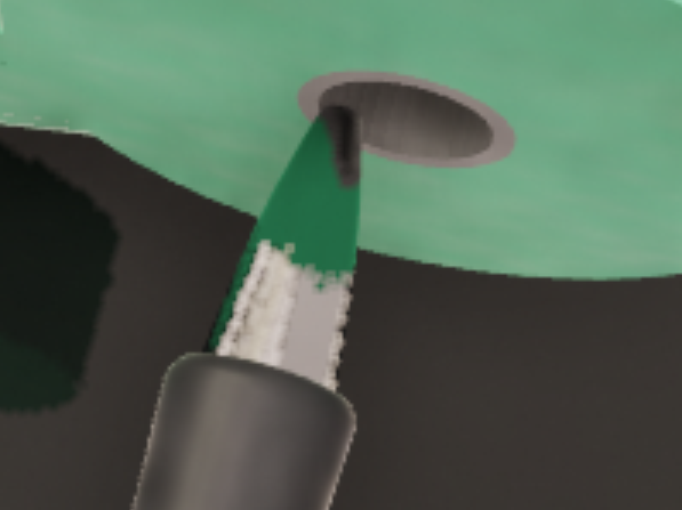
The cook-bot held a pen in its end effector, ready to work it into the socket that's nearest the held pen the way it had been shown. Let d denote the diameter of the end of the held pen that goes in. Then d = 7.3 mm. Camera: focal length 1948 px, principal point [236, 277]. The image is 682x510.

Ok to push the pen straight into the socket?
Not yet. Shift the pen 4.0 mm right. Then guide it straight in.
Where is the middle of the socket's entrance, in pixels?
[405, 121]
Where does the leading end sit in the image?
[341, 112]
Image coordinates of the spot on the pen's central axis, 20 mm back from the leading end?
[255, 415]
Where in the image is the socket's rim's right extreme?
[493, 142]
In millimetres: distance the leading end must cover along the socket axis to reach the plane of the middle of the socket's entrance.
0.3 mm
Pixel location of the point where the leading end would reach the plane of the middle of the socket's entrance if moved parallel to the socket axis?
[343, 108]
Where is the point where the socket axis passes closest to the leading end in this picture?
[404, 126]
